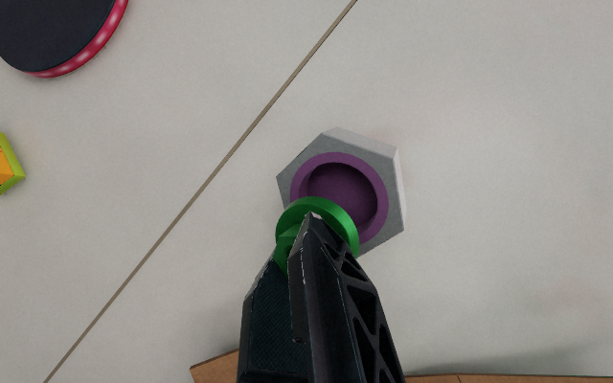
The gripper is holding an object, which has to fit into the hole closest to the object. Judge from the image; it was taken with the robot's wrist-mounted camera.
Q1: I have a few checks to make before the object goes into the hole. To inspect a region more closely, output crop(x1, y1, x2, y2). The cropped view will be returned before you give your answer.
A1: crop(240, 110, 420, 290)
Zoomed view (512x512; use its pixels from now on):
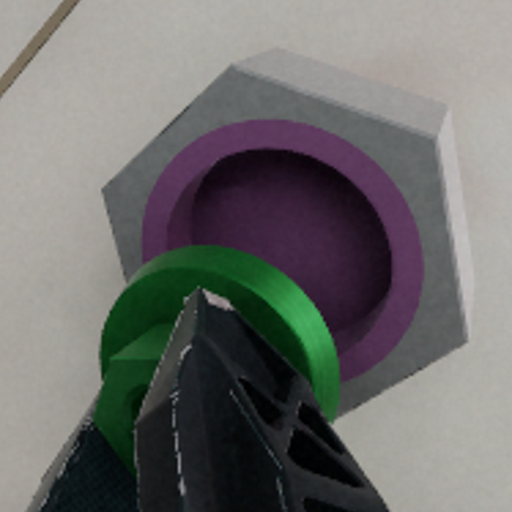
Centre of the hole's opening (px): (272, 262)
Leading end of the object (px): (218, 363)
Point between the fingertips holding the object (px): (160, 344)
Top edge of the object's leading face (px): (224, 245)
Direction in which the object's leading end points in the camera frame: [0.43, -0.23, 0.87]
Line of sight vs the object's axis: 33°
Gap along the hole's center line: 20.8 mm
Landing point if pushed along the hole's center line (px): (254, 313)
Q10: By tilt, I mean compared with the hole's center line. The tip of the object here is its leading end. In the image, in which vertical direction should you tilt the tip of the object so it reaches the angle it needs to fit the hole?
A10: Up
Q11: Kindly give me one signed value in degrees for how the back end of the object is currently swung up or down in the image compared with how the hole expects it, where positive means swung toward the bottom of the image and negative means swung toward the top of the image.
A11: -4°
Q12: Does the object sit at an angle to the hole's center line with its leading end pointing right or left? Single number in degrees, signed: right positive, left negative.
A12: 4
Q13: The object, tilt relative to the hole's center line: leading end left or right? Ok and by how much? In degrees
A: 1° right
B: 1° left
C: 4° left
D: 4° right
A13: D
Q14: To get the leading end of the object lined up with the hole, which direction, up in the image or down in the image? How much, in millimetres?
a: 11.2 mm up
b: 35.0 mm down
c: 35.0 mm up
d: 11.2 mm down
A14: a
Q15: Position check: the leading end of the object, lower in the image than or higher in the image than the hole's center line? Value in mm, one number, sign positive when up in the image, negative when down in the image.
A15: -11.2
